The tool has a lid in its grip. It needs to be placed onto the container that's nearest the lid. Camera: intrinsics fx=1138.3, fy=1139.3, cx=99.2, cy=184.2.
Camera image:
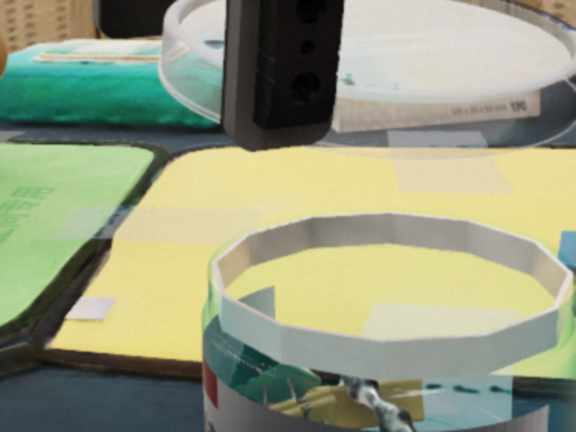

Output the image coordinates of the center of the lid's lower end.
(364, 77)
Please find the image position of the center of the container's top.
(384, 267)
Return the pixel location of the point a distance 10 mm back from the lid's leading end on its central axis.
(369, 39)
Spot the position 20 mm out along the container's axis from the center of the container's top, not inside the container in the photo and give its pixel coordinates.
(385, 197)
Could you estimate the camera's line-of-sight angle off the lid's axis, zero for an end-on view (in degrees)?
71.6 degrees
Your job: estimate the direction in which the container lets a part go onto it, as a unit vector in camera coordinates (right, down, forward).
[0.06, 0.95, 0.29]
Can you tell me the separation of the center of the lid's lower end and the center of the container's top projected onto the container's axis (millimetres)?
56 mm
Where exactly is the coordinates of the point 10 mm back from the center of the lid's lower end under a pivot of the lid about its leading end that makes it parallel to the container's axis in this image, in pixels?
(364, 38)
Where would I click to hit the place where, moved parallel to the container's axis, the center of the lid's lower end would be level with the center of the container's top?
(363, 284)
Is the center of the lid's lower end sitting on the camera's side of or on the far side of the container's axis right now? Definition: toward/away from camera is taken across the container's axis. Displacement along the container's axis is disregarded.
camera's side
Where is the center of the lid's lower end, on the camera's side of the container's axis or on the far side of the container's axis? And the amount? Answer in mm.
camera's side, 13 mm
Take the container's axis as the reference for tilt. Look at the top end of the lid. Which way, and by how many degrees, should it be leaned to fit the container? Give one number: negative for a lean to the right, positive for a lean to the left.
+6.3°
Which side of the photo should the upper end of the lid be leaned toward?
The left.
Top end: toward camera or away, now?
toward
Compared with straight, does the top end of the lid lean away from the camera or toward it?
toward
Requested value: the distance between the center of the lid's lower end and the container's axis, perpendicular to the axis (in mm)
14 mm
